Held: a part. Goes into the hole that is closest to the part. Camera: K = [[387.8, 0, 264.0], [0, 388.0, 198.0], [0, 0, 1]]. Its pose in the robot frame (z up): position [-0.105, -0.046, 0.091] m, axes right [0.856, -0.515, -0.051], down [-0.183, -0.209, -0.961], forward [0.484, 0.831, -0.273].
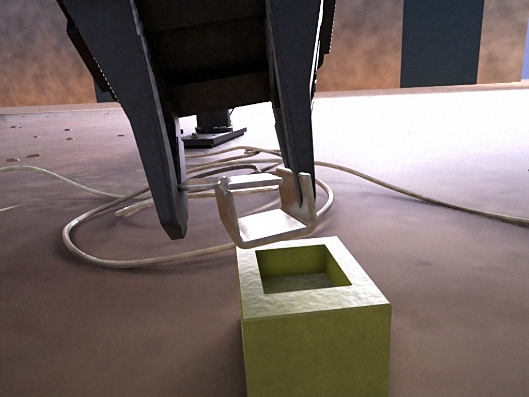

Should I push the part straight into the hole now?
No. Swing the part's rear end 7° right and 5° closer to the camera, pivoting on its bottom. Twist it 8° clockwise, as seen from its rear end. Shift the part 10 mm right and 1 mm closer to the camera. Then slide it straight in.
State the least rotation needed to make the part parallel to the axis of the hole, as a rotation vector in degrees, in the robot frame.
[8, 4, 0]
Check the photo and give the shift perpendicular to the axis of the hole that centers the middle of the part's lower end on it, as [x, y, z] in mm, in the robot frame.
[8.4, -6.1, 0.0]
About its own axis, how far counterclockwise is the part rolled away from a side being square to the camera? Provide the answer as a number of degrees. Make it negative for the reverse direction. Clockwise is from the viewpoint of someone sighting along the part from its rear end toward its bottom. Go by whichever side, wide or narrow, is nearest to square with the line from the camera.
11
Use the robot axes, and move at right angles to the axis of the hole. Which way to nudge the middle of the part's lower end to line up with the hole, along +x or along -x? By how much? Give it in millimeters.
+x, 8 mm
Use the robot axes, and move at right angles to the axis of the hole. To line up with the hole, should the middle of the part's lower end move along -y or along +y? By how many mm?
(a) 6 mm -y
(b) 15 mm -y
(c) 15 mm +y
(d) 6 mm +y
a
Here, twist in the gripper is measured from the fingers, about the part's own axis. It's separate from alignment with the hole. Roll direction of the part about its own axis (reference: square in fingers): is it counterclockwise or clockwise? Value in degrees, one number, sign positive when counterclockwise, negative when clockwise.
9
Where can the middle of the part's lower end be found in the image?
(266, 230)
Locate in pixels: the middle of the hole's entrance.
(298, 265)
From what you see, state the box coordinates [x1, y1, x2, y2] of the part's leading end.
[224, 213, 317, 252]
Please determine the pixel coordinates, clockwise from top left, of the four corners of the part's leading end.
(224, 228), (287, 213), (317, 232), (238, 252)
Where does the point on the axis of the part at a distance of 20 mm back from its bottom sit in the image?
(255, 171)
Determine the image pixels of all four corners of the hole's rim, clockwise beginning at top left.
(254, 250), (324, 244), (353, 285), (264, 294)
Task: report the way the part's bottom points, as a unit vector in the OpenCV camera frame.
[0.18, 0.97, 0.18]
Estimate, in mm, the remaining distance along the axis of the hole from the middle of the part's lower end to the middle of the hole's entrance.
13 mm
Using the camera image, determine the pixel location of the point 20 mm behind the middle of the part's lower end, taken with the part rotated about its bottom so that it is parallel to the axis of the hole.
(263, 171)
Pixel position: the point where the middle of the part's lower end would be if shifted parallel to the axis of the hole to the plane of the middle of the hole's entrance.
(268, 266)
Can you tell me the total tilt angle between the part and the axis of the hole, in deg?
9°
